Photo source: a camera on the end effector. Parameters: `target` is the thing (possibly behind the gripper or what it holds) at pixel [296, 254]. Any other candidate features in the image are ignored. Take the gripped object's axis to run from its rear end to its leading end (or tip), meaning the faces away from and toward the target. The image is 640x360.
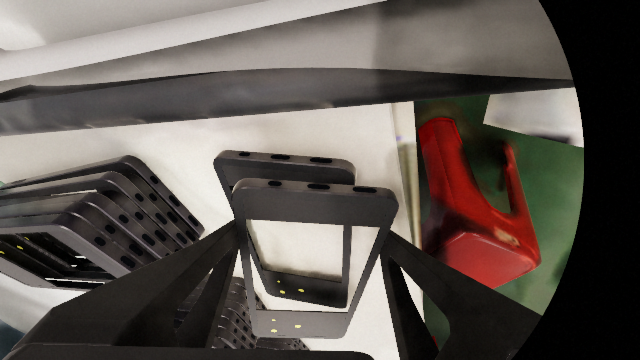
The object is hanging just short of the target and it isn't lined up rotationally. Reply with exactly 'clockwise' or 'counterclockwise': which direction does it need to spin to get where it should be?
counterclockwise
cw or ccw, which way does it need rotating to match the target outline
ccw
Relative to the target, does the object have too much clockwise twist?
Yes.
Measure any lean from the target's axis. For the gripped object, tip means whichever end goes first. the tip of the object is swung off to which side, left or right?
left
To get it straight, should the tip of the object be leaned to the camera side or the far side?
Lean it 6° to the camera side.
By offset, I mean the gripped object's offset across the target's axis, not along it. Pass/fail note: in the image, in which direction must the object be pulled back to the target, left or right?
Left
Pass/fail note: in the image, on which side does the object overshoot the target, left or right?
Right
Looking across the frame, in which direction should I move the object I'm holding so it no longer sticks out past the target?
To the left.
